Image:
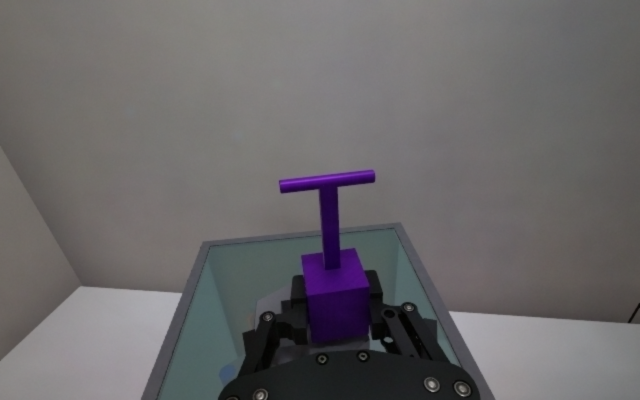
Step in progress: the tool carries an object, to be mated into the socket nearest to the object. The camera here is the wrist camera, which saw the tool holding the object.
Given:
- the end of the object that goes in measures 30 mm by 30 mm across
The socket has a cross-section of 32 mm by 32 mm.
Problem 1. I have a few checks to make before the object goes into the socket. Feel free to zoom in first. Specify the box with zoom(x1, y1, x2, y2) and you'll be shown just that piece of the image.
zoom(140, 90, 450, 400)
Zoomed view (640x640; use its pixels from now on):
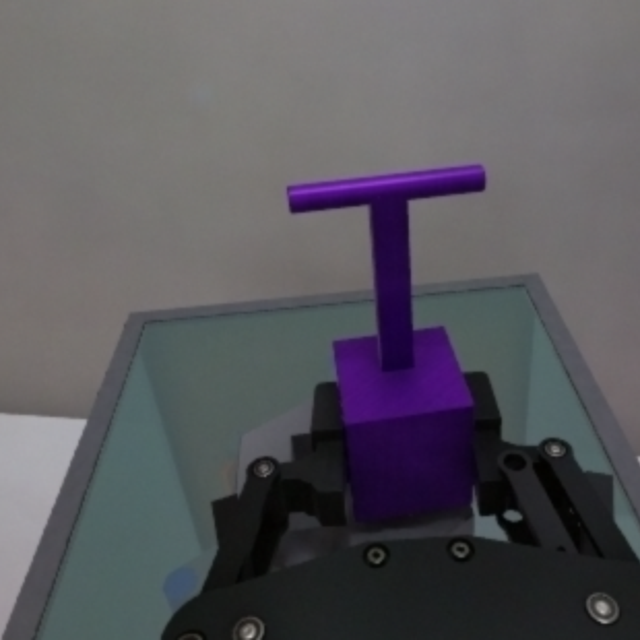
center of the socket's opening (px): (347, 472)
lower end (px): (403, 466)
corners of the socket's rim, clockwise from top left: (290, 435), (397, 422), (413, 514), (290, 530)
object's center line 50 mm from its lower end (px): (395, 317)
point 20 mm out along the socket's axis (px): (341, 420)
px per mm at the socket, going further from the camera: 2.9
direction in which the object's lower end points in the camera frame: [0.06, 0.87, 0.49]
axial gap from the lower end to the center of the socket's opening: 4.6 mm
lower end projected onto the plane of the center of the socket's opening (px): (404, 478)
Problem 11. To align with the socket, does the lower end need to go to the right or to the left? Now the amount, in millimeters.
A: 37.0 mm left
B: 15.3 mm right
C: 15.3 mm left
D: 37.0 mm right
C
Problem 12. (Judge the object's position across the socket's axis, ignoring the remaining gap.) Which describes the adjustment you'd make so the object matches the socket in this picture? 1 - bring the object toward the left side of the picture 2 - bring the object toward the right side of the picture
1
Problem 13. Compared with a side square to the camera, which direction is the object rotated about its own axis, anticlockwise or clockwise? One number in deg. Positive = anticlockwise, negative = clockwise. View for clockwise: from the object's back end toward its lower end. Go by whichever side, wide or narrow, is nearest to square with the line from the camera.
8
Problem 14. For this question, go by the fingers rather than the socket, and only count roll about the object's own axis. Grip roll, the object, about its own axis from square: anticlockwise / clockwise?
anticlockwise
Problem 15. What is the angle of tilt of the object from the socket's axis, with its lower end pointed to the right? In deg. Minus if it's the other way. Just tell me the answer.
0
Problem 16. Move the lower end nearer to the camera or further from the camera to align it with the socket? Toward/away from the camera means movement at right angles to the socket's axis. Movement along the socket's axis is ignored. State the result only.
further
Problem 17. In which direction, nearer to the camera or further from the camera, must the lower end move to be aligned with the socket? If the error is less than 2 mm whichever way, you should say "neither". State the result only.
further
